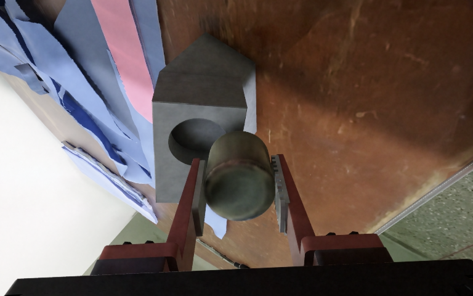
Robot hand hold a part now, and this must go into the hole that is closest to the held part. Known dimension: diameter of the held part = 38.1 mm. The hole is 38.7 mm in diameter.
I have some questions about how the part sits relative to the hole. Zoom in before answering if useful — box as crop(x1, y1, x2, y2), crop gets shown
crop(130, 80, 330, 280)
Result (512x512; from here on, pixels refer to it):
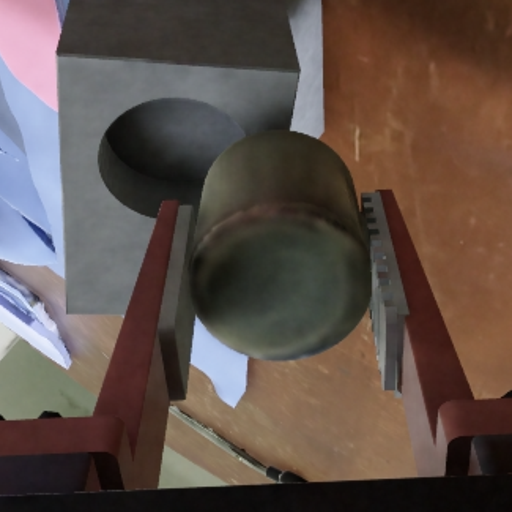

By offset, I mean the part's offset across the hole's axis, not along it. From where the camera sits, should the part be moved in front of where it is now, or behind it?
in front

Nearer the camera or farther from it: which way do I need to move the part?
Nearer the camera.

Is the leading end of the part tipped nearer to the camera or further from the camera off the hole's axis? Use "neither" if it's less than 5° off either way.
further

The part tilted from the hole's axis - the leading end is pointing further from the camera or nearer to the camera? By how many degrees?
13° further

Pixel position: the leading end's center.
(278,198)

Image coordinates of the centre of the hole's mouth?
(175,162)

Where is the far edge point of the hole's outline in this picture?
(182,220)

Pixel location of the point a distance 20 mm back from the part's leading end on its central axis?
(279,237)

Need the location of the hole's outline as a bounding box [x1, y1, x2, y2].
[97, 97, 252, 220]

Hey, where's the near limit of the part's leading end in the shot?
(277,127)

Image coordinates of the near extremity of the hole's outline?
(167,97)

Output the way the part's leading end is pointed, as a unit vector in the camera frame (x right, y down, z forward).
[0.00, -0.42, 0.91]

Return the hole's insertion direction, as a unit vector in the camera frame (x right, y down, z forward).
[-0.09, -0.61, 0.79]

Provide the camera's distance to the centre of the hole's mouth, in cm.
19.7 cm

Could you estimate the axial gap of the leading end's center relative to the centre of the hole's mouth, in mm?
9.5

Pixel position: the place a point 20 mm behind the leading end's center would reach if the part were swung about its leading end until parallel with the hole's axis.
(287,254)

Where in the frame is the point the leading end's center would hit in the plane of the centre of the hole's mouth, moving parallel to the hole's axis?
(275,175)
